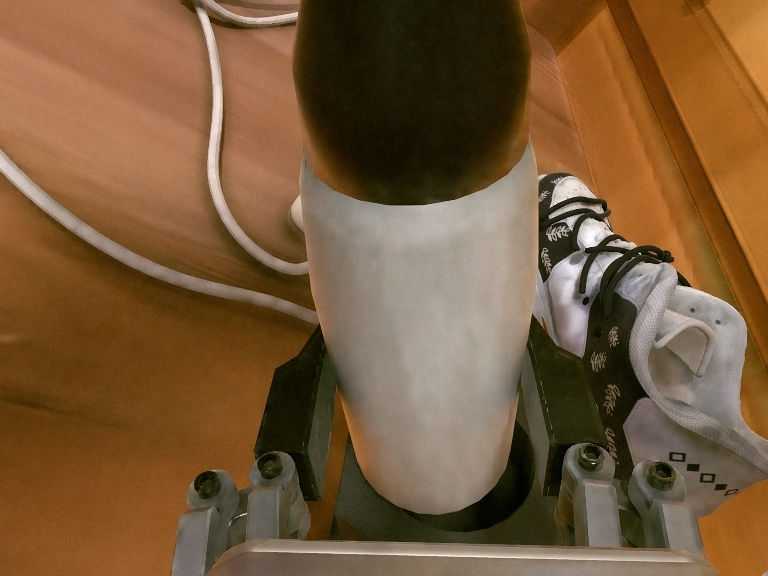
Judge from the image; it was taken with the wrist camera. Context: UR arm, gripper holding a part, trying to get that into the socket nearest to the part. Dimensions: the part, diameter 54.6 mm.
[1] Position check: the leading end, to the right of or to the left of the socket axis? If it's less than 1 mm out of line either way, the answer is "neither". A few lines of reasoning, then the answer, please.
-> Leading end at [431, 442], socket at [456, 456]
Gap along the axis ≈ 8.5 mm
Pushed straight in, it lands at [432, 455]
Its miss has a component of 23.7 px left
Scale that way ≈ 2.72 px/mm
Offset = 23.7 / 2.72 = 8.7 mm
Final answer: Left

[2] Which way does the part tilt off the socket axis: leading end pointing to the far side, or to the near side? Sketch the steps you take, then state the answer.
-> If it were straight, the part would be seen about 33° from end-on
It's seen about 27° from end-on
Its rear end leans 33 - 27 = 6° to the near side, so its leading end points to the far side
Final answer: Far side

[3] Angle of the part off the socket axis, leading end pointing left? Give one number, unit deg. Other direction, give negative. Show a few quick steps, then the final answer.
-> Leading end at [431, 442]
50 mm back along its center line: [427, 361]
If it were straight, that would be at [426, 349]
The difference has a component of 1.0 px right
At about 3.35 px/mm, that's 1.0 / 3.35 = 0.3 mm
Its rear end leans asin(0.3 / 50) = 0° that way
Final answer: 0

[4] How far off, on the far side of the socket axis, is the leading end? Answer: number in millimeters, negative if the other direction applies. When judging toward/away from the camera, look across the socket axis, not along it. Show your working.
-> Leading end at [431, 442], socket at [456, 456]
Gap along the axis ≈ 8.5 mm
Pushed straight in, it lands at [432, 455]
Its miss has a component of 1.7 px to the far side
Scale that way ≈ 2.41 px/mm
Offset = 1.7 / 2.41 = 0.7 mm
Final answer: 0.7
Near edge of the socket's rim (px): [460, 532]
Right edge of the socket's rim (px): [535, 455]
